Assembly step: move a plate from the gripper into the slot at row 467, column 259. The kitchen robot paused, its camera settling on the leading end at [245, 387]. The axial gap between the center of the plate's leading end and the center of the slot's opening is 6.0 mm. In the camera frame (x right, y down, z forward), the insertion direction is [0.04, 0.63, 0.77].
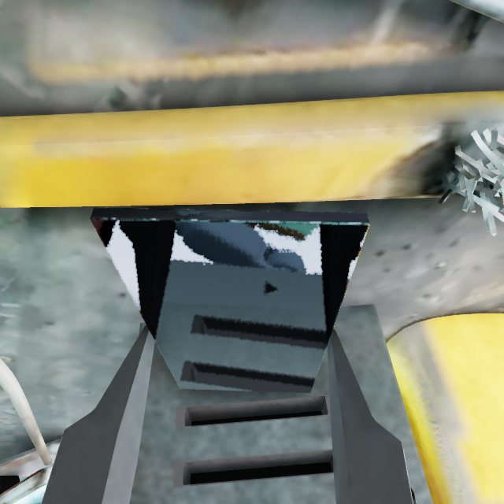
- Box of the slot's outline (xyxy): [182, 449, 338, 485]
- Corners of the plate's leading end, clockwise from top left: [181, 381], [309, 385], [309, 393], [180, 389]
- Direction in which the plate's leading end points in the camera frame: [0.01, 0.55, 0.83]
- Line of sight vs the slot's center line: 13°
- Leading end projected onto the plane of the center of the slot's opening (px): [245, 393]
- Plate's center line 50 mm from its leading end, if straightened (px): [236, 323]
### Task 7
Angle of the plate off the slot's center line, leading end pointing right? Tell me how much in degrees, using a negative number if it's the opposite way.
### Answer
-1
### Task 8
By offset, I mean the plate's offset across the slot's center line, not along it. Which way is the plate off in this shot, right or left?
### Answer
It's off to the left.
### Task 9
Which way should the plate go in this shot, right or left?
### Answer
It should go right.
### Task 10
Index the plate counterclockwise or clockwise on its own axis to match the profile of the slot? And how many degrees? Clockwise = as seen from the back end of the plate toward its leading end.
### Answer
Counterclockwise, 6°
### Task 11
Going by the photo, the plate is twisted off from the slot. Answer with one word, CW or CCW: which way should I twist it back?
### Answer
CCW
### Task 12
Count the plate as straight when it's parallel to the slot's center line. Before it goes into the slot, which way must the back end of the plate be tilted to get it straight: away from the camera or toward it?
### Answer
The back end must be tilted 6° away from the camera.
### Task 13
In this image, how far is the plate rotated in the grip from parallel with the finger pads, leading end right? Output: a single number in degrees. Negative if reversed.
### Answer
0
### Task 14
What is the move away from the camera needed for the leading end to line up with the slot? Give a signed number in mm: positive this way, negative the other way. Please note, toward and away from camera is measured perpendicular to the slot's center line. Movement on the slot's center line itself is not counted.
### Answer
-28.0
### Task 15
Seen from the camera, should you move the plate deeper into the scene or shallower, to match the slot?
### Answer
Shallower
